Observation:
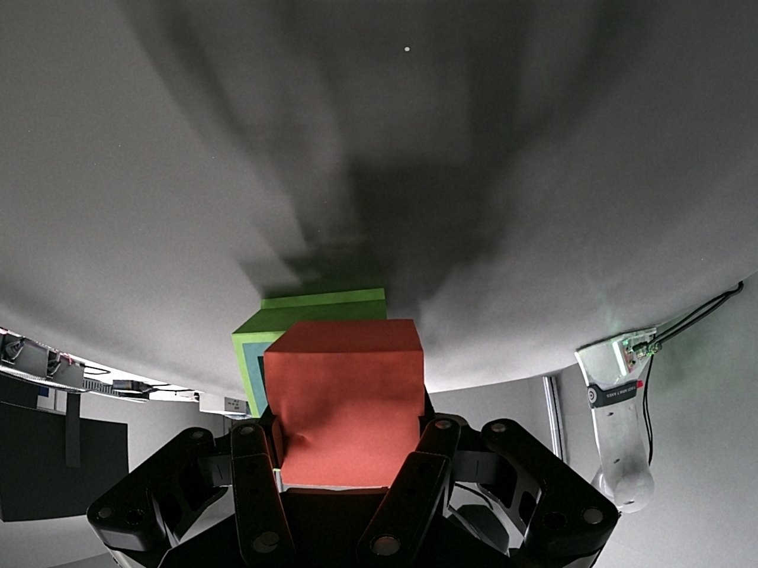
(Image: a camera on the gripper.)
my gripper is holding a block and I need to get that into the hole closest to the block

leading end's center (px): (357, 378)
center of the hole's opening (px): (318, 404)
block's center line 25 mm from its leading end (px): (355, 398)
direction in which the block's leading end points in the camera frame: [-0.01, -0.12, 0.99]
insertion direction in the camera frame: [-0.01, -0.20, 0.98]
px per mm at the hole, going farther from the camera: 1.4
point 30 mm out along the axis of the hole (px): (310, 435)
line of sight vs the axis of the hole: 34°
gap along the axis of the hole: 5.5 mm
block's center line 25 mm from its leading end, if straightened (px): (355, 402)
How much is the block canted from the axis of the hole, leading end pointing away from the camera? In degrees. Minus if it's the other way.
5
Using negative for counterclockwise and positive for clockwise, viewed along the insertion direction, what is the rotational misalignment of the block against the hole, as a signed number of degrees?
+3°
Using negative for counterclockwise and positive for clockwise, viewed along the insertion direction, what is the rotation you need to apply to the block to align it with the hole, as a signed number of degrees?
-3°
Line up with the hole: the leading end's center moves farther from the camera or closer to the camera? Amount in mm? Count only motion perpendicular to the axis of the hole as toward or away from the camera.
26.0 mm farther
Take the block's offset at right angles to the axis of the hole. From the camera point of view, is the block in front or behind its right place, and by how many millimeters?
In front, 26.0 mm
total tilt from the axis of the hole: 5°
